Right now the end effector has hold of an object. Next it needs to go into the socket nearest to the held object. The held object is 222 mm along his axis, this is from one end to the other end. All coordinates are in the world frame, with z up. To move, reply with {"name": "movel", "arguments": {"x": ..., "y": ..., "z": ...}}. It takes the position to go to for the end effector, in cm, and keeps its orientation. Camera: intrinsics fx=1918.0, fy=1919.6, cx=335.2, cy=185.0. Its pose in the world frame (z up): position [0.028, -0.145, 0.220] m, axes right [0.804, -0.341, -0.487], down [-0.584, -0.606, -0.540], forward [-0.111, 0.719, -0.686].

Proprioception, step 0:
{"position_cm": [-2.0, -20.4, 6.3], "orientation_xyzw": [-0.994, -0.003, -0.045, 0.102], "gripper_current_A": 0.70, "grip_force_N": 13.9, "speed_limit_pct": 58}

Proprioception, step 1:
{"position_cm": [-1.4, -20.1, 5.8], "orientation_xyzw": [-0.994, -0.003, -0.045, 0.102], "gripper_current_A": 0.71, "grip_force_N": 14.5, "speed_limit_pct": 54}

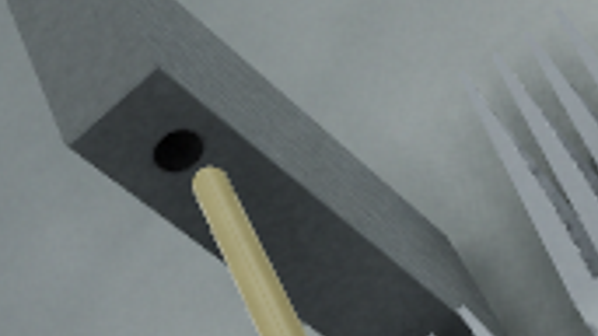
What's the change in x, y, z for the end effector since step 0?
[0.6, 0.3, -0.5]

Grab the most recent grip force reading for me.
14.5 N

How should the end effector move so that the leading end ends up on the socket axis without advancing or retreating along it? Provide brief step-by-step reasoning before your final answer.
Now at [-1.4, -20.1, 5.8]
Move by [-0.3, 0.0, -0.5]
x: -1.4 - 0.3 = -1.7
y: -20.1 + 0.0 = -20.1
z: 5.8 - 0.5 = 5.3
Final answer: {"name": "movel", "arguments": {"x": -1.7, "y": -20.1, "z": 5.3}}
